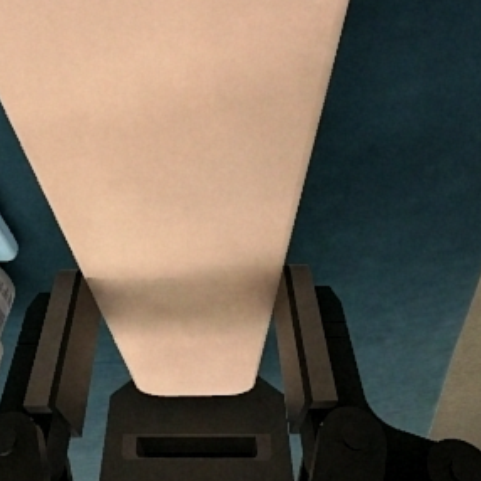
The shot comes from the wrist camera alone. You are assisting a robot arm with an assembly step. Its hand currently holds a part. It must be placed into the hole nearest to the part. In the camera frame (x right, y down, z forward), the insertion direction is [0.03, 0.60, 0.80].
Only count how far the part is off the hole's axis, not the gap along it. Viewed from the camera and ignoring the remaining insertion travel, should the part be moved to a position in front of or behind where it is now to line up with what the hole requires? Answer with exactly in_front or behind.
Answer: in_front

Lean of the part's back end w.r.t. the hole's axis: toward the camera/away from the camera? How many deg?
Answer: Toward, 4°

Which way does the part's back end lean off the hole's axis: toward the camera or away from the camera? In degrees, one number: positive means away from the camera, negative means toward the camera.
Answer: -4

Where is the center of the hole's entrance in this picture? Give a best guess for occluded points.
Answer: (196, 447)

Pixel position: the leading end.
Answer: (196, 389)

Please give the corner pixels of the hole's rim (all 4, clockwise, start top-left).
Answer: (136, 436), (256, 436), (258, 458), (134, 458)

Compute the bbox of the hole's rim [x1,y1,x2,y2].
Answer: [134, 436, 258, 458]

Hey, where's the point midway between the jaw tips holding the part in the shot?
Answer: (184, 297)

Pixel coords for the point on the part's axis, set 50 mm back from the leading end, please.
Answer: (191, 345)

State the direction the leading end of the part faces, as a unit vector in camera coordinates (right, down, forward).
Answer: [0.03, 0.54, 0.84]

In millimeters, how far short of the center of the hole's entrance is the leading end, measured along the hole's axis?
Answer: Unclear from nearly end-on: roughly 0 to 17 mm. A look from the side would help.

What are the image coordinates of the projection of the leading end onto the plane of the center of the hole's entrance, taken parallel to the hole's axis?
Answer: (196, 396)
